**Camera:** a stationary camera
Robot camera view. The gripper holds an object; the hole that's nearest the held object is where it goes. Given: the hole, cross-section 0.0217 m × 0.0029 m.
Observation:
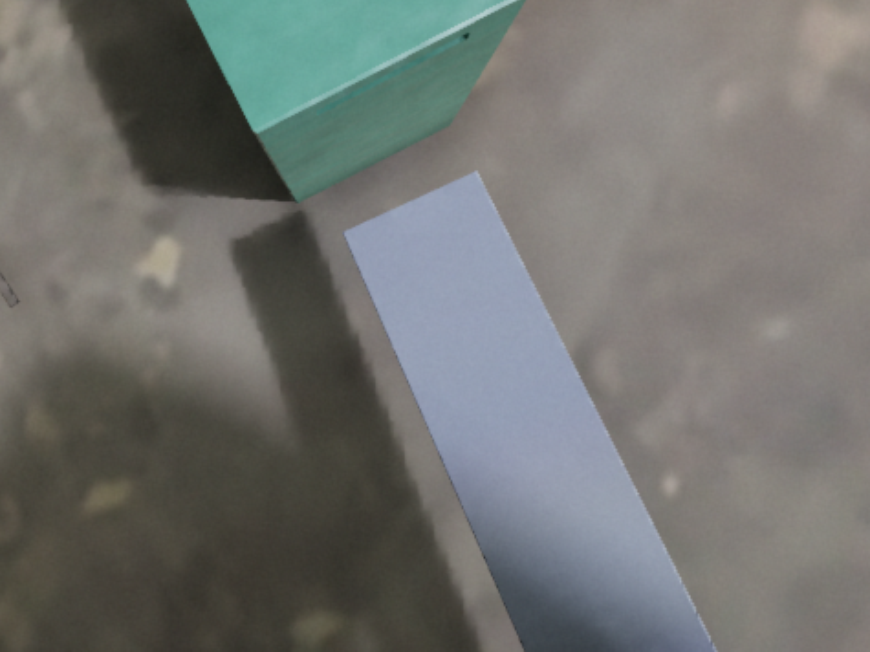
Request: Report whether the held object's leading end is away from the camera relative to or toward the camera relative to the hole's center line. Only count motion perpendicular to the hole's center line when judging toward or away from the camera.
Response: Away

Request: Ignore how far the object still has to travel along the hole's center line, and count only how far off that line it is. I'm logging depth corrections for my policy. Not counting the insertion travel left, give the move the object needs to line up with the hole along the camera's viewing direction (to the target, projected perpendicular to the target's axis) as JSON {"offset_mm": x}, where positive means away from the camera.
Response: {"offset_mm": -9.1}

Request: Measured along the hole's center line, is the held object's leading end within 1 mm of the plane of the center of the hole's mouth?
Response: No

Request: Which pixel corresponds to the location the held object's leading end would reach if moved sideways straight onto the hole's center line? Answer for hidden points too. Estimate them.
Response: (450, 174)

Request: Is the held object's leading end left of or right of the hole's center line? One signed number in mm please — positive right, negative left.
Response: -6.4

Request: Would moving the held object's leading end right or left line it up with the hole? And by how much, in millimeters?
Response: Right, 6.4 mm

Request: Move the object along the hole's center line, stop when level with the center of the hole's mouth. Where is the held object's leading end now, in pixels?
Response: (357, 110)

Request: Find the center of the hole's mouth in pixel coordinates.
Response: (392, 74)

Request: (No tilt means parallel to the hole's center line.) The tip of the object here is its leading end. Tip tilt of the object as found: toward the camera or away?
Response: As found, the tip is tilted 2.8° away from the camera.

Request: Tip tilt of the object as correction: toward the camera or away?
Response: As correction, the tip should be tilted 2.8° toward the camera.

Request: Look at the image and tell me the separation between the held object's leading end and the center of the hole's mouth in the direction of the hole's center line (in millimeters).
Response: 14.5 mm

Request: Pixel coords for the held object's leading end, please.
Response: (408, 202)

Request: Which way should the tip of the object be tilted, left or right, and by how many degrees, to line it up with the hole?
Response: Left, 3.8 degrees

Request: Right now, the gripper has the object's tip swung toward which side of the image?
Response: Right

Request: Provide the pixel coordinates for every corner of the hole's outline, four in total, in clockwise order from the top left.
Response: (316, 110), (470, 31), (467, 38), (317, 115)

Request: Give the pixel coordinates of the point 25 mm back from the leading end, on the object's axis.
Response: (492, 384)

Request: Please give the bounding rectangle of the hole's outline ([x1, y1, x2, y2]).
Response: [316, 31, 470, 115]

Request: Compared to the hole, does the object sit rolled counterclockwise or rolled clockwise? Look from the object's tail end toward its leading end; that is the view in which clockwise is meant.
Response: Counterclockwise
